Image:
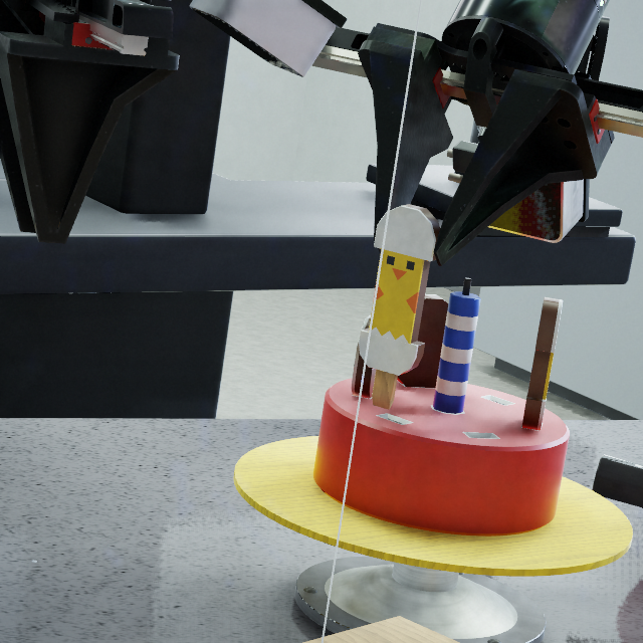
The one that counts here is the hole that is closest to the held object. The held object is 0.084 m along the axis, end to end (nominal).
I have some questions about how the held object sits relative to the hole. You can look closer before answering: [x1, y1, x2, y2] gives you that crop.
[330, 330, 450, 450]
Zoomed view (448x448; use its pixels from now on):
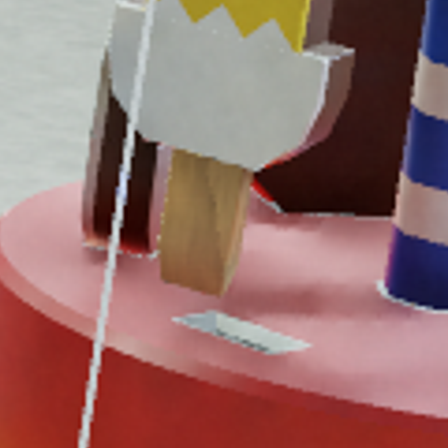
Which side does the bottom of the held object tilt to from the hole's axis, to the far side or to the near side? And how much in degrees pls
Far side, 0.6 degrees
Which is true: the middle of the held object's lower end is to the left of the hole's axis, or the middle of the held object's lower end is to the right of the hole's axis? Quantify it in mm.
Left, 6 mm
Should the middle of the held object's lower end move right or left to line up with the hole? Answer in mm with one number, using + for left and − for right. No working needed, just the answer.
-6
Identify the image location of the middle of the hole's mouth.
[242, 332]
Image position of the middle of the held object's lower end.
[192, 288]
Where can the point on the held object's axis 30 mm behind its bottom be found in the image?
[234, 26]
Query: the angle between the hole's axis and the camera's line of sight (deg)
74.9 degrees
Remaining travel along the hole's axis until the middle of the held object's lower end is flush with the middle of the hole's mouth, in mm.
4 mm
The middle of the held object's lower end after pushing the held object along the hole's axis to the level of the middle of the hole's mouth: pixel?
[186, 324]
